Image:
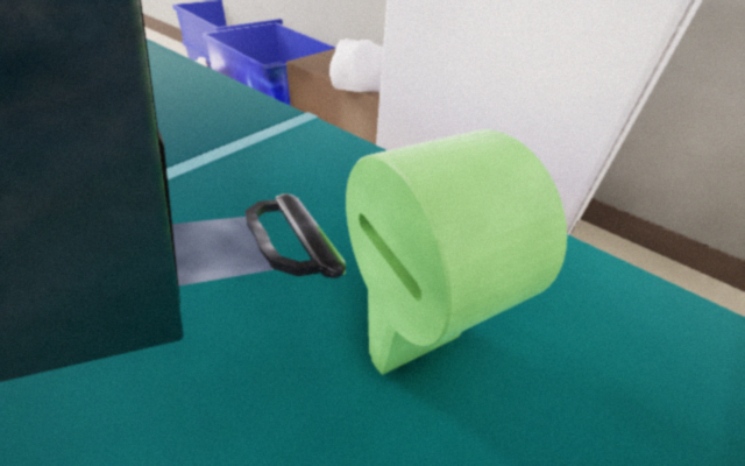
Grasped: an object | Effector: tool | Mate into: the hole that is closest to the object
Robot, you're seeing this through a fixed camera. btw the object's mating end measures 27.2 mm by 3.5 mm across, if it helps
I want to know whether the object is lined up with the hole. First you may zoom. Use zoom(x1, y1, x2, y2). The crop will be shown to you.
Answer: zoom(170, 50, 520, 400)
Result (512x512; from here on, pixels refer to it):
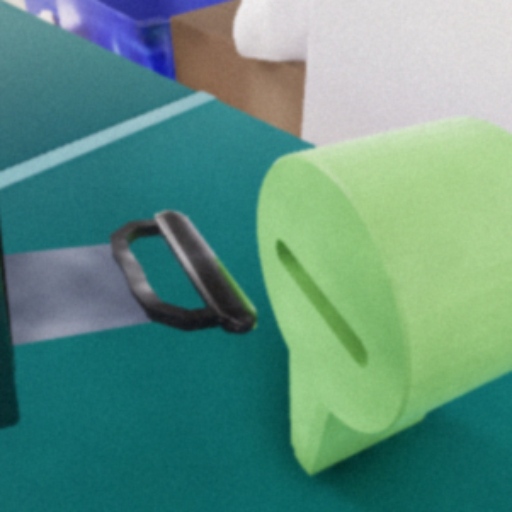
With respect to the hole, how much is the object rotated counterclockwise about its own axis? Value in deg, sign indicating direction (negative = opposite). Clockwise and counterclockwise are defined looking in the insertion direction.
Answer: 4
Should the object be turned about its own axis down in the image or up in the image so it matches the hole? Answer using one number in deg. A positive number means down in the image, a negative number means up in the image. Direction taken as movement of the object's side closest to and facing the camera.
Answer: 4
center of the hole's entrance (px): (316, 297)
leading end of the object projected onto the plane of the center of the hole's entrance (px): (319, 232)
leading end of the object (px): (217, 262)
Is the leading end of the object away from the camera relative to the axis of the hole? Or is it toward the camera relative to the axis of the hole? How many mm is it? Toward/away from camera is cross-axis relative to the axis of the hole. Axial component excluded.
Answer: 8.0 mm toward
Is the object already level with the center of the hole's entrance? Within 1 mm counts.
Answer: no
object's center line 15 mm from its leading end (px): (101, 282)
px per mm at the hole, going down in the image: 6.3
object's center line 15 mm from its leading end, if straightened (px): (103, 296)
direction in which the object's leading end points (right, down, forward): [0.85, -0.16, 0.50]
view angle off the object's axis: 68°
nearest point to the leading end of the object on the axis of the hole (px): (224, 330)
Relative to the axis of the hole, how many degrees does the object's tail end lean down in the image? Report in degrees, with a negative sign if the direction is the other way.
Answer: -6
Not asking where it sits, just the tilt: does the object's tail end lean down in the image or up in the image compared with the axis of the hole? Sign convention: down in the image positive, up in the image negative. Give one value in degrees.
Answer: -6
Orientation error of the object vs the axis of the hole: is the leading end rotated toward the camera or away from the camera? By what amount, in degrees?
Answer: 7° away
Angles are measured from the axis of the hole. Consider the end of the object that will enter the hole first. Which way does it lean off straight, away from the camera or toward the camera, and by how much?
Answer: Away from the camera, 7°
